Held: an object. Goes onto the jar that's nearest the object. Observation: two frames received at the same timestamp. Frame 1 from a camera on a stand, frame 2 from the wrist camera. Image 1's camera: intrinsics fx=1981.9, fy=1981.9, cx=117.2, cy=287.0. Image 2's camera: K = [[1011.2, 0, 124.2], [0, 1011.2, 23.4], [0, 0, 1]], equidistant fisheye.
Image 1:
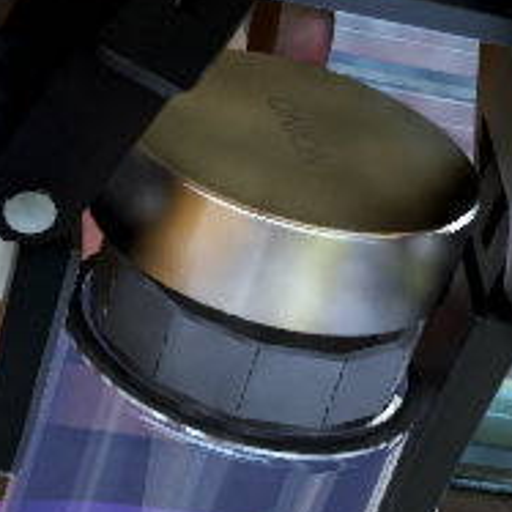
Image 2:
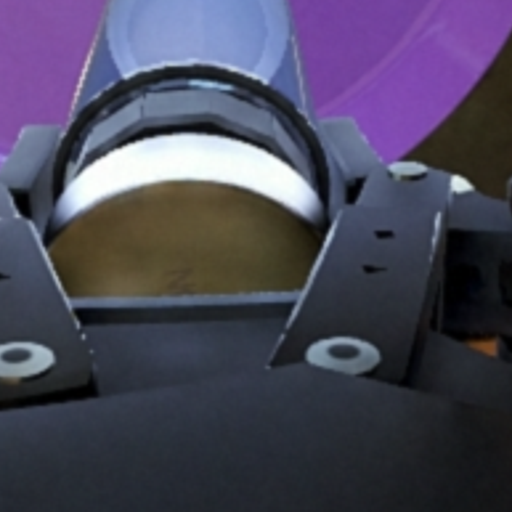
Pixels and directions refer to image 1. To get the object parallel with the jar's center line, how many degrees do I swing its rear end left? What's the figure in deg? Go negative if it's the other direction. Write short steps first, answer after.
Leading end at [267, 229]
10 mm back along its center line: [291, 154]
If it were straight, that would be at [293, 154]
The difference has a component of 1.3 px left
At about 8.91 px/mm, that's 1.3 / 8.91 = 0.1 mm
Its rear end leans asin(0.1 / 10) = 1° that way, so its leading end points right
Answer: -1
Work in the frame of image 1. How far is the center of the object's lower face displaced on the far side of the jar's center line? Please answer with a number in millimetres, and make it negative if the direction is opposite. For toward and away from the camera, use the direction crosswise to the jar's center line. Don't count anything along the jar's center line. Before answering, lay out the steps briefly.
Image 1: leading end at [267, 229], jar at [268, 264]
Image 2: leading end at [188, 266], jar at [189, 229]
Let g be the gap along the axis, d the offset away from image 1's camera, and s the offset to the right in image 1
s ≈ -1.4 mm
In image 1 it looks 3.8 mm out along the axis: 0.89 g + 0.46 d = 3.8
In image 2 it looks 5.5 mm out along the axis: 0.51 g + 0.84 d - 0.19 s = 5.5
Solving: g = 1.5 mm, d = 5.3 mm
Answer: 5.3
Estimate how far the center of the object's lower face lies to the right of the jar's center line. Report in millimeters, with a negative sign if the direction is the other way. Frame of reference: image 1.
-1.4
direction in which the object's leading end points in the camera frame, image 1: [-0.24, 0.83, 0.50]
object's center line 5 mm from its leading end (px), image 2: [188, 285]
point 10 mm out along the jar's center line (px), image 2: [187, 266]
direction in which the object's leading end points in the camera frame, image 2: [0.06, -0.33, 0.94]
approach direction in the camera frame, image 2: [0.08, -0.33, 0.94]
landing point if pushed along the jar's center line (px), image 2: [189, 261]
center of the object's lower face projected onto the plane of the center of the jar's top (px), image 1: [263, 240]
